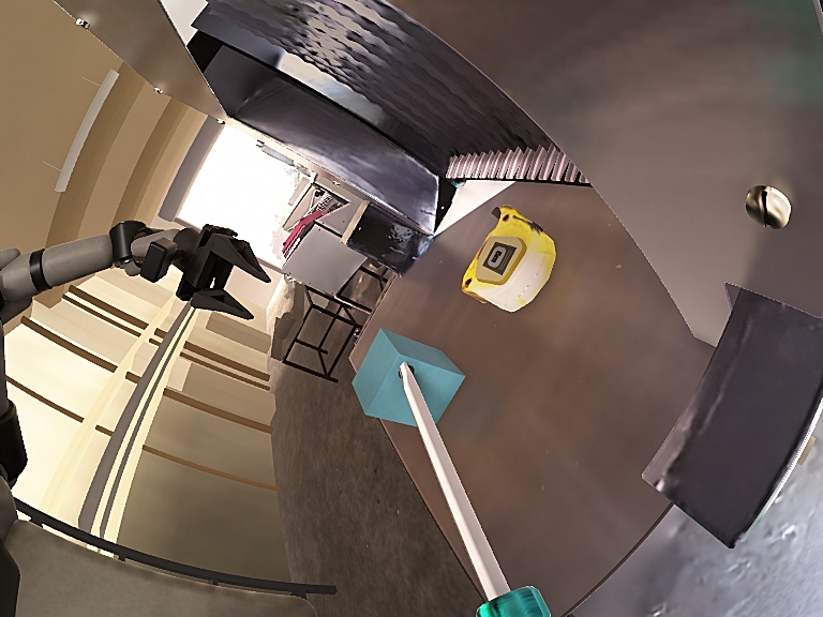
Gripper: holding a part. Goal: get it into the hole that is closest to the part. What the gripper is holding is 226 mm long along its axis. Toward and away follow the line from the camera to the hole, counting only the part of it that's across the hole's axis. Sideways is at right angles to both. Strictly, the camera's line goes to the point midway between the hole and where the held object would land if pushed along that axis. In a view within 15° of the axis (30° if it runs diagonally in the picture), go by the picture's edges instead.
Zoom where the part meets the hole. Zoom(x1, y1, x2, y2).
zoom(330, 300, 440, 410)
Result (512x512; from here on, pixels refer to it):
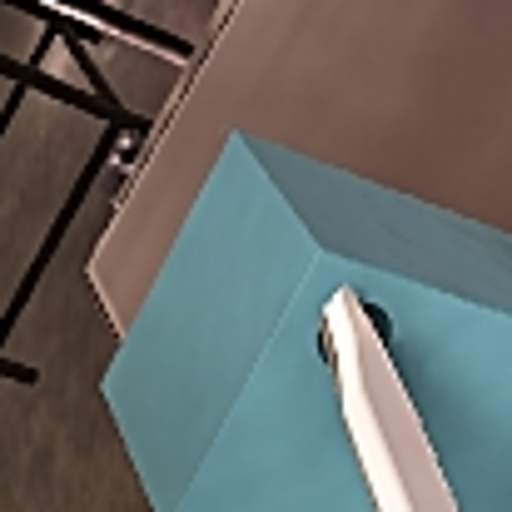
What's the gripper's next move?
Swing the part's tail end 9° right, pivoting on its leading end. Move the part 9.5 mm farther from the camera. Then slide it straight in.
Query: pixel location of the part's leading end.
[333, 302]
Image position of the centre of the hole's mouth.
[353, 337]
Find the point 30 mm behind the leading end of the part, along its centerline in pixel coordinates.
[391, 461]
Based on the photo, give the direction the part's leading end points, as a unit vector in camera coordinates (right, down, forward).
[-0.23, -0.43, 0.88]
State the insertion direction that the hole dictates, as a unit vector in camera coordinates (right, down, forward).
[-0.36, -0.34, 0.87]
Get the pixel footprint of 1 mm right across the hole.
8.0
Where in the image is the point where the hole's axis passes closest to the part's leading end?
[366, 356]
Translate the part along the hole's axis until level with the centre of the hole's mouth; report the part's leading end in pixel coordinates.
[320, 283]
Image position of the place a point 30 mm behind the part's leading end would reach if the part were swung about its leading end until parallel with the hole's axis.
[429, 437]
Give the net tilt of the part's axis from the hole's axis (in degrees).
9°
